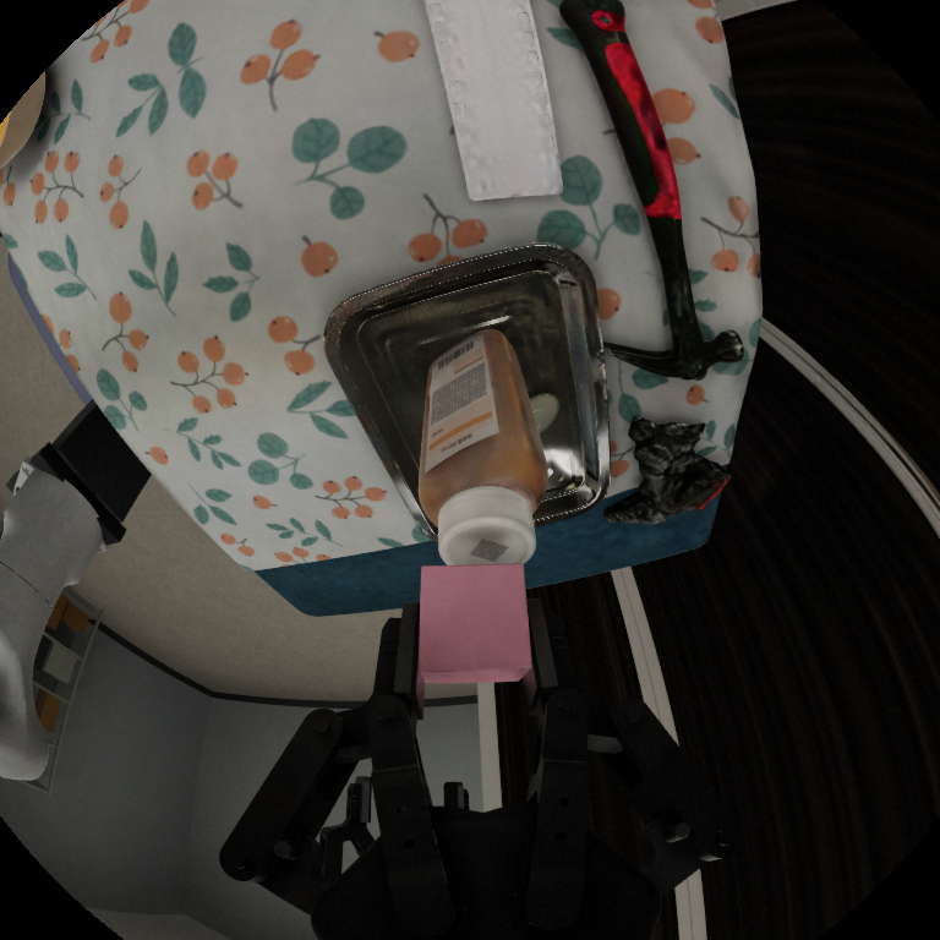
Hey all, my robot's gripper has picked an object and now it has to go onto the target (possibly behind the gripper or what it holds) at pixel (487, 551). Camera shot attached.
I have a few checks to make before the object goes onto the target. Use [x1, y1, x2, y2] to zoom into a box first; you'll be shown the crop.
[300, 460, 570, 730]
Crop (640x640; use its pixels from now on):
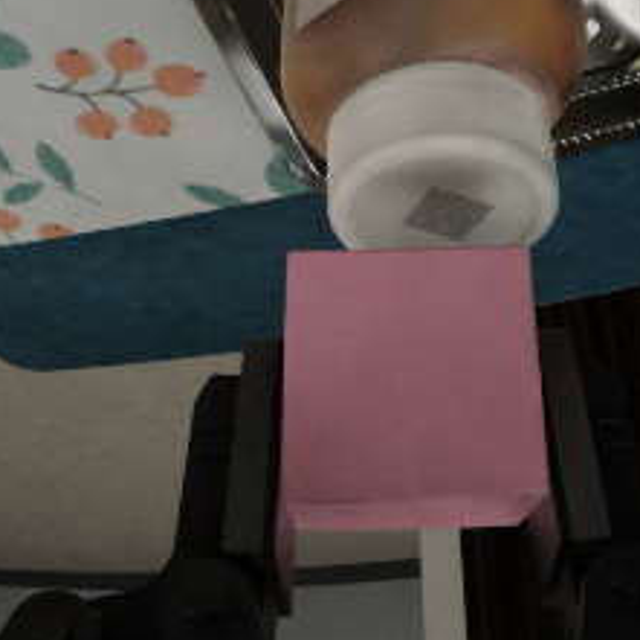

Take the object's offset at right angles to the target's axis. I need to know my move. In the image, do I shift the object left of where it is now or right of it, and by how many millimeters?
Right of it, 7.3 mm

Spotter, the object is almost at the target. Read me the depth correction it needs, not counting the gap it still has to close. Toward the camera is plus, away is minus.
-6.7 mm

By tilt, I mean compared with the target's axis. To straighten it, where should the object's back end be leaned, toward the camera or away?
It should be leaned toward the camera.

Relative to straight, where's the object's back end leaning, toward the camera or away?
It's leaning away from the camera.

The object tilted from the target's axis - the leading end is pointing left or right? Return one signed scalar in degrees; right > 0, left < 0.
1.1
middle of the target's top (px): (445, 216)
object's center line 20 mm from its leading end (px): (408, 411)
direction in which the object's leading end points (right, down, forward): [-0.02, -0.80, 0.61]
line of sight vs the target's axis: 54.5 degrees
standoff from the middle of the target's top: 18.2 mm
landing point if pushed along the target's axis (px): (400, 196)
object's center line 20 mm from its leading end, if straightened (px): (410, 403)
